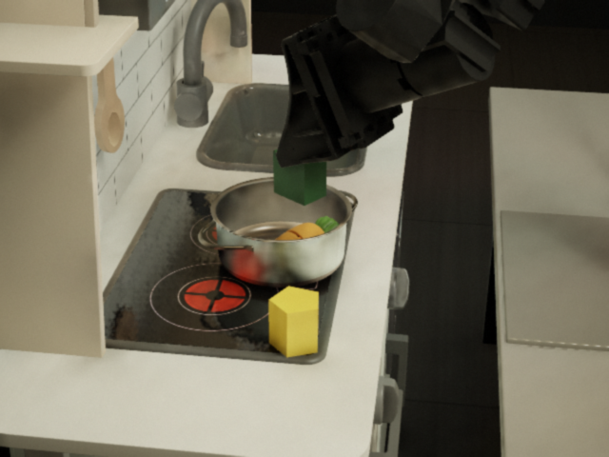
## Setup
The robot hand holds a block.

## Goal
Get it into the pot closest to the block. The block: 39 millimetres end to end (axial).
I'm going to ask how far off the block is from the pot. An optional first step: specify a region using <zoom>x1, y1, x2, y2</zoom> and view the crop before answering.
<zoom>90, 50, 380, 340</zoom>
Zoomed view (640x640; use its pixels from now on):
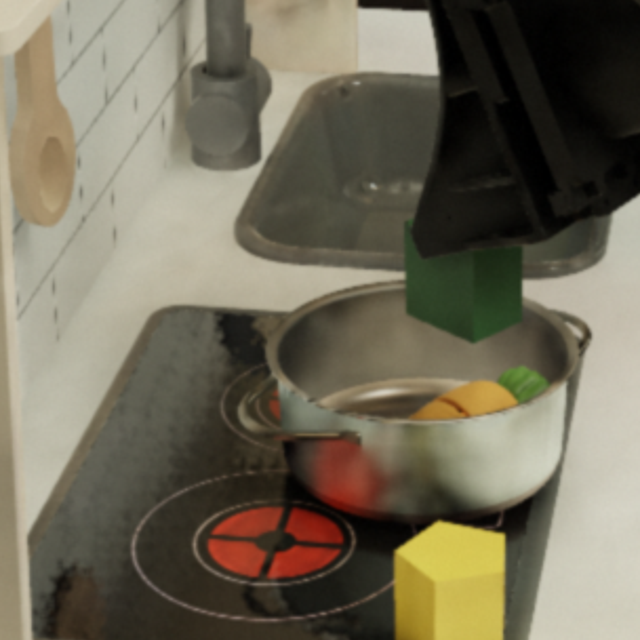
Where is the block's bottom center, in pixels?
(463, 317)
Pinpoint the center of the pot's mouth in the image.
(422, 346)
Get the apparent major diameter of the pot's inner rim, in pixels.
297 px
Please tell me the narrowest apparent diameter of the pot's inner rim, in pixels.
136 px
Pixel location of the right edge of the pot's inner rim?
(571, 347)
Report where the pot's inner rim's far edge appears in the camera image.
(424, 281)
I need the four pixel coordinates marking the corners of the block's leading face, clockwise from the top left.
(405, 314), (454, 292), (522, 321), (473, 343)
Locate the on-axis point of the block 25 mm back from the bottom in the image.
(463, 258)
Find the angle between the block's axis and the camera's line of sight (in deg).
64°
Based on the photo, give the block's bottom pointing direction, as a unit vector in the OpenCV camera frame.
[0.01, 0.88, 0.47]
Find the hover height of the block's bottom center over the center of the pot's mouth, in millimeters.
16.5 mm
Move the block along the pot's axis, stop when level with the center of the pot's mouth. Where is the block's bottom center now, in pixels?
(463, 355)
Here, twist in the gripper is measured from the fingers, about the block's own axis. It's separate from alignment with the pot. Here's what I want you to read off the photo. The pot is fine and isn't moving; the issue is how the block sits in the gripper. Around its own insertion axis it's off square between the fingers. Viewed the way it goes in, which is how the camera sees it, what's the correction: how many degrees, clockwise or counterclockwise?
11 degrees counterclockwise
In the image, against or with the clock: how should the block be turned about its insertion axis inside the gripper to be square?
against the clock
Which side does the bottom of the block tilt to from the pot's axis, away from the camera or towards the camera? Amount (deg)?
0°
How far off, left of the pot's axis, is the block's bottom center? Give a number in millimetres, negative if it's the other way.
-15.9
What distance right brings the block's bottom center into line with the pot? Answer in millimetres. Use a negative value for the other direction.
-15.9
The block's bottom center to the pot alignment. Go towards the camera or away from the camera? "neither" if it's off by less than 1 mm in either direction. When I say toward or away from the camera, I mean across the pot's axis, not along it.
away
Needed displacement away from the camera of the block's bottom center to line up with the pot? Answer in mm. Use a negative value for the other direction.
7.4
